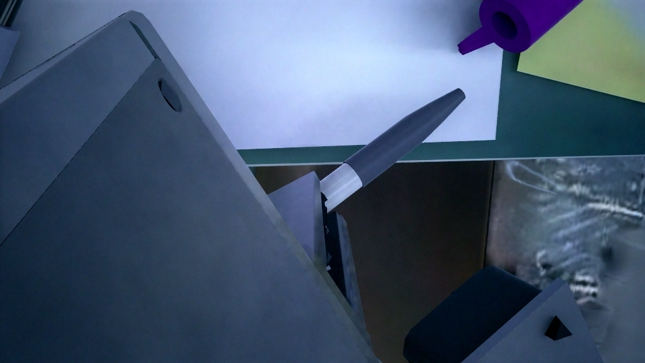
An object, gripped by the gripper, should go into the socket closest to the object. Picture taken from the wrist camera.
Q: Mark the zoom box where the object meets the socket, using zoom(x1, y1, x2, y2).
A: zoom(380, 0, 620, 240)
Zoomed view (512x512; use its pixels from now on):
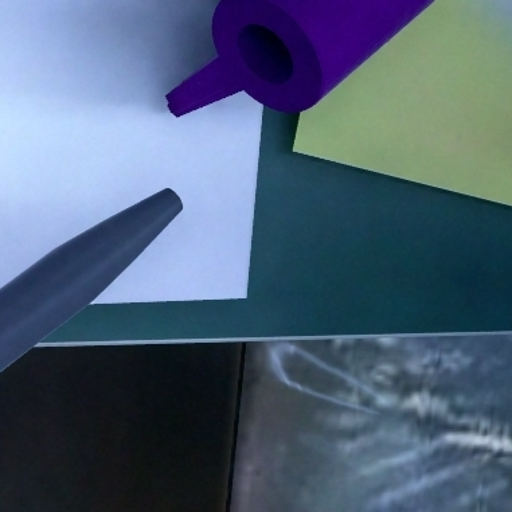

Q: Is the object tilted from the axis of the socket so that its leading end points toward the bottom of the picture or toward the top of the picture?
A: Down

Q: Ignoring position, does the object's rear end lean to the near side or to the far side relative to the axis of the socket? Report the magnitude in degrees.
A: Far side, 2°

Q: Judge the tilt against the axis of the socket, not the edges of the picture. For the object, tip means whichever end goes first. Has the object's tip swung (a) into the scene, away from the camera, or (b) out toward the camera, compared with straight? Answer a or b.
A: b
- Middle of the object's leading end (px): (174, 198)
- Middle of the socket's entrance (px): (265, 54)
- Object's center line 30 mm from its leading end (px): (35, 303)
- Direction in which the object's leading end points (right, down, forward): [0.79, -0.59, 0.19]
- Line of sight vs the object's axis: 64°
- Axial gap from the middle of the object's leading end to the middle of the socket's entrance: 30 mm
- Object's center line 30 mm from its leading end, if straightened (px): (44, 310)
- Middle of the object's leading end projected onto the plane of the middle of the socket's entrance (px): (297, 93)
